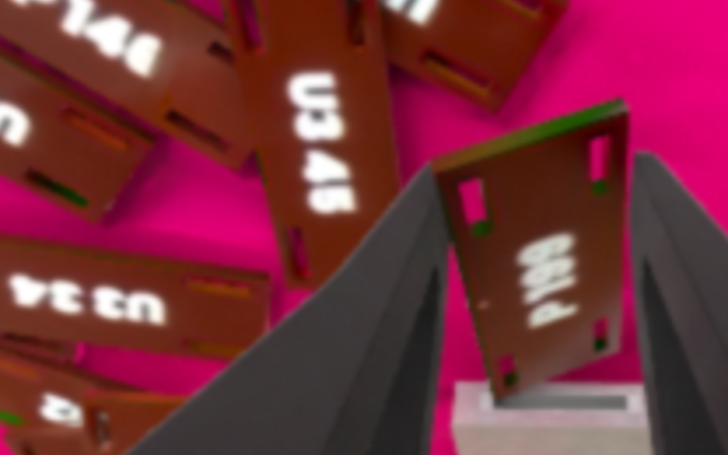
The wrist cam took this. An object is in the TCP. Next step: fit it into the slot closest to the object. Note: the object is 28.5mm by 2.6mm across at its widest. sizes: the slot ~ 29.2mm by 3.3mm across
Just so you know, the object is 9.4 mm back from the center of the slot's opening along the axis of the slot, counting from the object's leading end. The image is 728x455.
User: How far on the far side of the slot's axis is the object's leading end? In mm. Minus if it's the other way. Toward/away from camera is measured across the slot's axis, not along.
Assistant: +2.1
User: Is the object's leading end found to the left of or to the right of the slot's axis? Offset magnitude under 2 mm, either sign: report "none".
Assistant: none
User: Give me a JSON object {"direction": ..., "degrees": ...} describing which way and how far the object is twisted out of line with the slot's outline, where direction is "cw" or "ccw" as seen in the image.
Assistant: {"direction": "ccw", "degrees": 21.3}
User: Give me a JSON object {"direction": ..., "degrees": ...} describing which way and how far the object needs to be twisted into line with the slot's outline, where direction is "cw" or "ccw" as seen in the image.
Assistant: {"direction": "cw", "degrees": 21.3}
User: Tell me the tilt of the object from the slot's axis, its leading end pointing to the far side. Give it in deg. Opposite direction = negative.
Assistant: +7.0
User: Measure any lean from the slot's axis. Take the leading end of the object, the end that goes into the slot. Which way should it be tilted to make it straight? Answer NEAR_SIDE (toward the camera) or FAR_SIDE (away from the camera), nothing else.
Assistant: NEAR_SIDE
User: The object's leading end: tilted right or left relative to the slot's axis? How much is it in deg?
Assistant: 0.9° right
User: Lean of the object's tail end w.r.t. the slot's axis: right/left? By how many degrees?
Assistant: 0.9° left
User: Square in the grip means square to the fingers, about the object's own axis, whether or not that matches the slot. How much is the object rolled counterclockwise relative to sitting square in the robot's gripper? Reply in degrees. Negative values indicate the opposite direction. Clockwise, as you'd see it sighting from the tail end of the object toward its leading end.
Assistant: +19.8
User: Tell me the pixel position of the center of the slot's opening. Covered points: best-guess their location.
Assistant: (559, 402)
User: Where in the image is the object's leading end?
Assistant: (555, 369)
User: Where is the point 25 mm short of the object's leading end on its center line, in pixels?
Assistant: (550, 315)
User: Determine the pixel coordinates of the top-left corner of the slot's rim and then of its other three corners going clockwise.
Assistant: (493, 393), (627, 395), (628, 410), (492, 408)
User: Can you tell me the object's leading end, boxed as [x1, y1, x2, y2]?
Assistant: [489, 339, 620, 401]
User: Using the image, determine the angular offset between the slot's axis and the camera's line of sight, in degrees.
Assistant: 26.6
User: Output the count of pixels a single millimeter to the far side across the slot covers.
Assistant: 4.7
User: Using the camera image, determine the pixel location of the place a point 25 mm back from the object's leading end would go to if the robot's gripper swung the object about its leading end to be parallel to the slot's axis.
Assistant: (551, 300)
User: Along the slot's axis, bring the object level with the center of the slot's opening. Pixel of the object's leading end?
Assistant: (557, 392)
